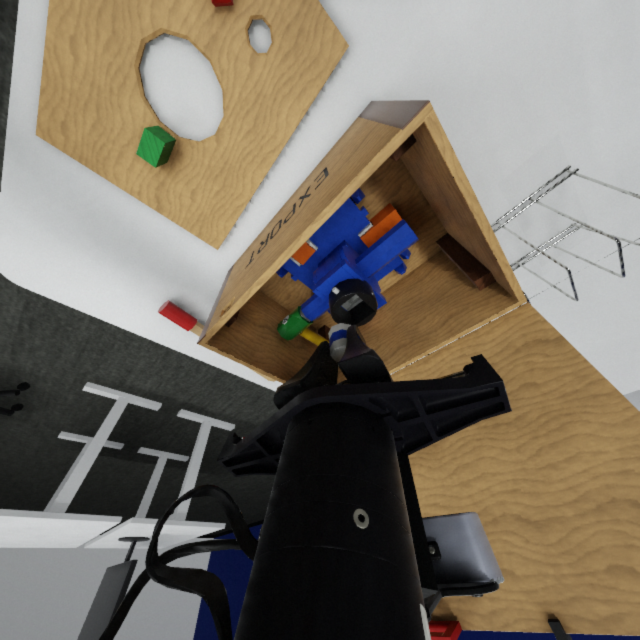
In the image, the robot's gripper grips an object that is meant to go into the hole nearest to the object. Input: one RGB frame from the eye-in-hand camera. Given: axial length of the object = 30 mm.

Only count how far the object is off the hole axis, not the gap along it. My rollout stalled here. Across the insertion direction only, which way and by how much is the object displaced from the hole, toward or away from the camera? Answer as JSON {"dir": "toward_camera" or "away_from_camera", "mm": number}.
{"dir": "away_from_camera", "mm": 3.7}
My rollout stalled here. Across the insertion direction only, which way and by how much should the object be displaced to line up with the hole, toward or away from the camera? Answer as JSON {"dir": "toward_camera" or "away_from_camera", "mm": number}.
{"dir": "toward_camera", "mm": 3.7}
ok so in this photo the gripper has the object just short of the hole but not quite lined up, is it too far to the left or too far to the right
too far to the left
